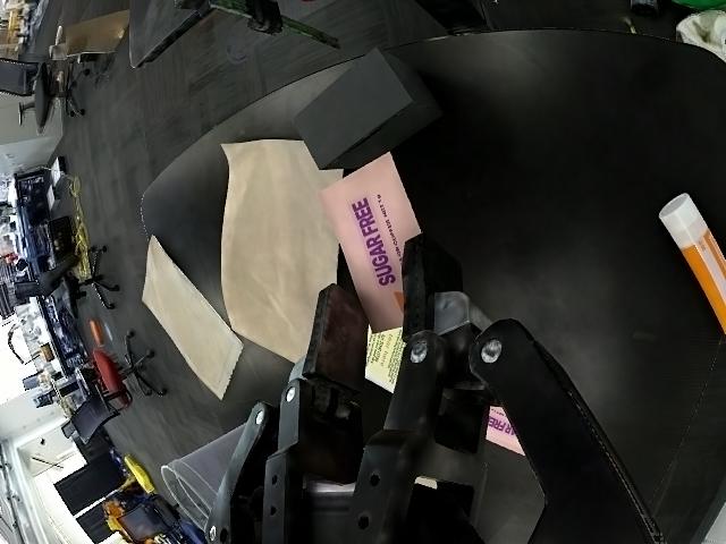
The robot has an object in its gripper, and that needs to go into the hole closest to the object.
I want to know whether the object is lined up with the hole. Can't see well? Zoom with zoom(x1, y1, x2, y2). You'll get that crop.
zoom(180, 60, 530, 410)
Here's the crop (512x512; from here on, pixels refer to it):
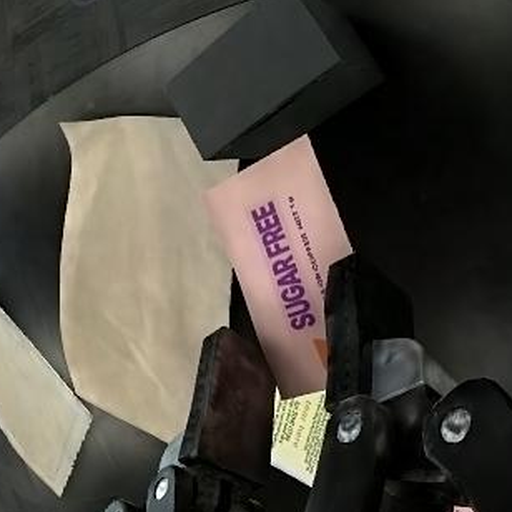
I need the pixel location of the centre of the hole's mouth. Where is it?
[273, 114]
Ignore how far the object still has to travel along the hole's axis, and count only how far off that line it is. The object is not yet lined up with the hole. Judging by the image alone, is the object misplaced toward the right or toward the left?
Toward the left
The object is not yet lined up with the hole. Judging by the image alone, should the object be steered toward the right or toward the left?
Toward the right
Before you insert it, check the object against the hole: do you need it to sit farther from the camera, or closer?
Farther
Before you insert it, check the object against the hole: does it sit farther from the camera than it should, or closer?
Closer
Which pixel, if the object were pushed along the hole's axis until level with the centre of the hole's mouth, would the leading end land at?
[221, 110]
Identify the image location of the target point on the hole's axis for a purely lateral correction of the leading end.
[300, 160]
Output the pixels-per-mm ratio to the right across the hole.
3.2
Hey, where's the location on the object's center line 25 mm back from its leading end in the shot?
[286, 254]
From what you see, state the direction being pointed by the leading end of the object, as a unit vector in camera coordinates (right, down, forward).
[-0.35, -0.94, 0.02]
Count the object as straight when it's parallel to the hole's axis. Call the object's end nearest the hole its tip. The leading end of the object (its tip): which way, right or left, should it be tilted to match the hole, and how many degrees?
Left, 7°
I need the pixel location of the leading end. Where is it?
[251, 164]
